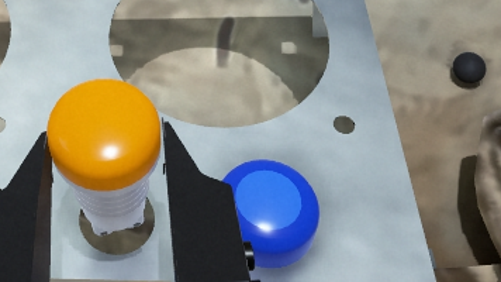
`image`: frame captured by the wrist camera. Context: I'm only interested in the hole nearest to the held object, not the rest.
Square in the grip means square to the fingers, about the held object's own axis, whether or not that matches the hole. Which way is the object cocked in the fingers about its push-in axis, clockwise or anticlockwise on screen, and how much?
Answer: anticlockwise, 13°
